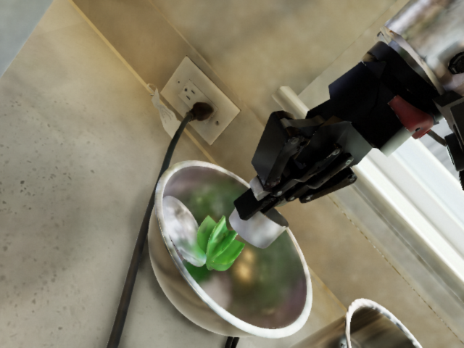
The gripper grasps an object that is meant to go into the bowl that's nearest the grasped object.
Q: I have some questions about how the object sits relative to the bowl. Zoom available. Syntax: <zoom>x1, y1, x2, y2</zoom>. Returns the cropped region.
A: <zoom>120, 78, 390, 348</zoom>
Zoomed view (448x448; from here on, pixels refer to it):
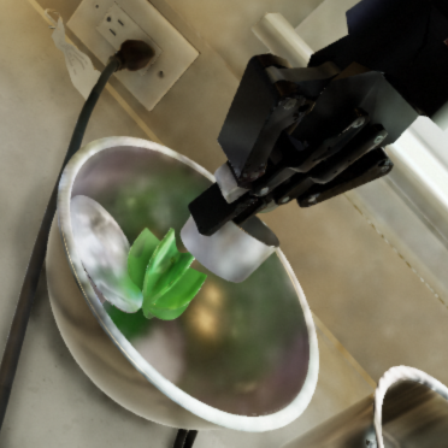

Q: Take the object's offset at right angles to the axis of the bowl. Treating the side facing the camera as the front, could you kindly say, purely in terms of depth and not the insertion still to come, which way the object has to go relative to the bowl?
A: Toward the back

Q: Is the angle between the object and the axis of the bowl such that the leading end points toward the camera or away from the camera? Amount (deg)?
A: Toward, 13 deg

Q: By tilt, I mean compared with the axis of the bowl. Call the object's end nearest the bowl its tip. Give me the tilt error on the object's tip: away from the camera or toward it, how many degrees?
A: Toward the camera, 13°

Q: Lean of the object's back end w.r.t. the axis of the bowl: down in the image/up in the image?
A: Up

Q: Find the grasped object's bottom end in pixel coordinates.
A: (211, 256)

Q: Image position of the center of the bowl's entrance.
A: (202, 261)

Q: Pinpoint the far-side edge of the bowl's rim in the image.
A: (253, 219)

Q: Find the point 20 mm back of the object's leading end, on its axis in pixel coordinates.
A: (231, 230)

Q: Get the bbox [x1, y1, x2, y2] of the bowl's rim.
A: [70, 143, 311, 416]

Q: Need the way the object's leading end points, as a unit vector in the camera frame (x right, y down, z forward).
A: [-0.59, 0.79, 0.20]

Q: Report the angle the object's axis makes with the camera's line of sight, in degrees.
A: 72 deg

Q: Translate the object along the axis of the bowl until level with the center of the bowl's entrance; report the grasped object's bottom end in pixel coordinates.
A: (201, 264)
